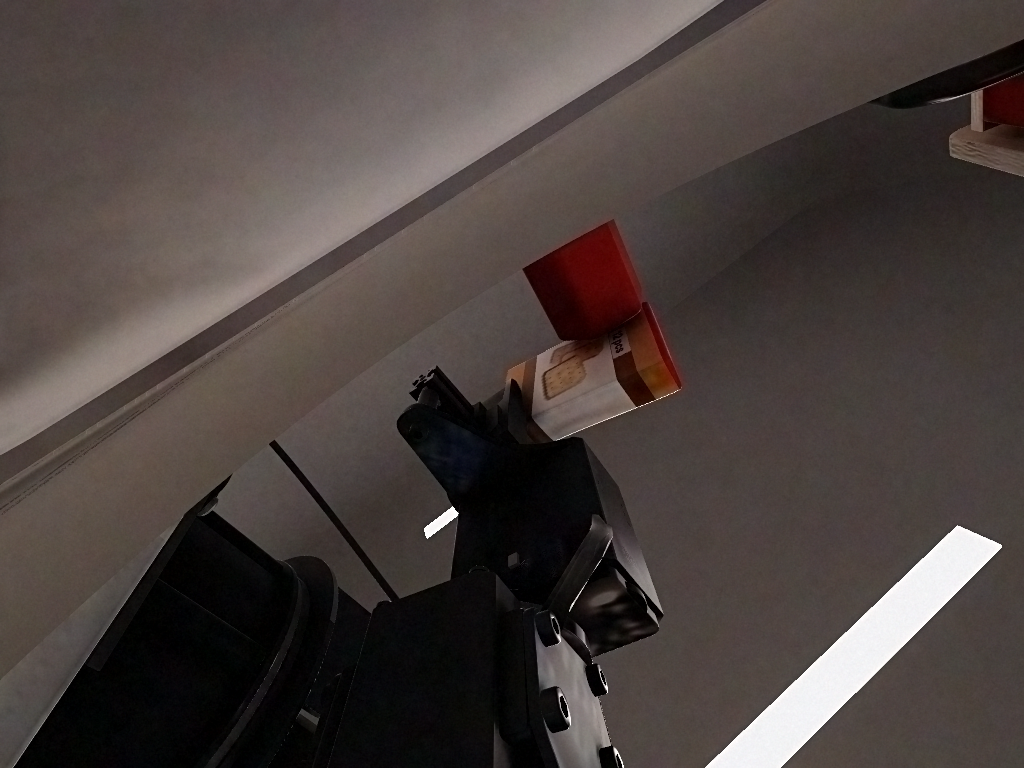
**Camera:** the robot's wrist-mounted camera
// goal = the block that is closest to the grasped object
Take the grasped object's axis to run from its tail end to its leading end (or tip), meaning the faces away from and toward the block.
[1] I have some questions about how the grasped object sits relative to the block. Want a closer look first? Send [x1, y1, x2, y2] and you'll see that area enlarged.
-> [350, 180, 650, 480]
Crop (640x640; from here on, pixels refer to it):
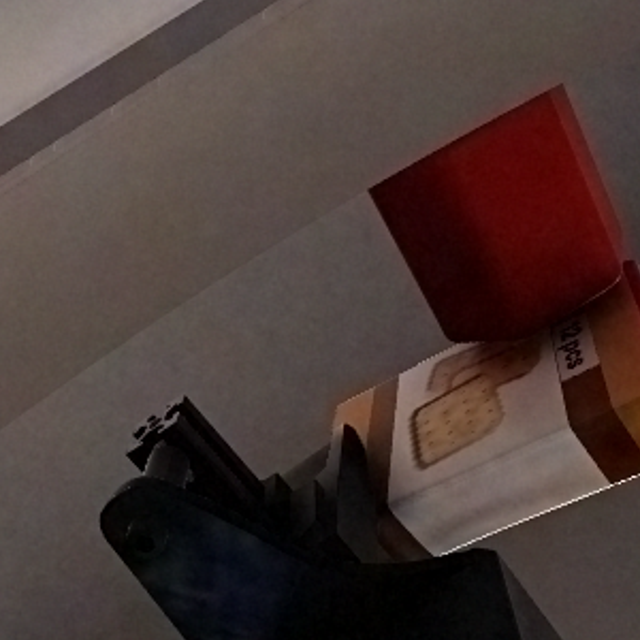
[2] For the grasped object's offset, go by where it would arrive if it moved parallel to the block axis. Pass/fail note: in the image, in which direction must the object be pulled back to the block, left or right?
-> Right
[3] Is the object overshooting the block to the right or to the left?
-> left
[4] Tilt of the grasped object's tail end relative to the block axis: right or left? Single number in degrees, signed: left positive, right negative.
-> -5
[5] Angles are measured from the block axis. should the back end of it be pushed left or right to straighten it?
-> left
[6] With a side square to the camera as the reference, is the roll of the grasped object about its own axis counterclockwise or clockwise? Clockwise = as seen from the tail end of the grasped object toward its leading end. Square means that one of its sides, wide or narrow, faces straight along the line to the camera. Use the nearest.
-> Counterclockwise
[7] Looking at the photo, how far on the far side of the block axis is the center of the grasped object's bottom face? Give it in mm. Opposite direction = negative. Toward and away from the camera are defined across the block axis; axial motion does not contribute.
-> -20.2
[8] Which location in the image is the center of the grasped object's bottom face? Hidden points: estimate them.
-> (471, 393)
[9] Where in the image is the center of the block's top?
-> (535, 289)
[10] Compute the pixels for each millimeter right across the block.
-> 4.9
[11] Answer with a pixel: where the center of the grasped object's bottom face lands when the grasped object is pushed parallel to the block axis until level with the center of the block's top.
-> (460, 372)
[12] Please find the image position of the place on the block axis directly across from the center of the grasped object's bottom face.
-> (545, 309)
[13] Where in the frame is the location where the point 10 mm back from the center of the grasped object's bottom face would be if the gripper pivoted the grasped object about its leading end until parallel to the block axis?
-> (492, 431)
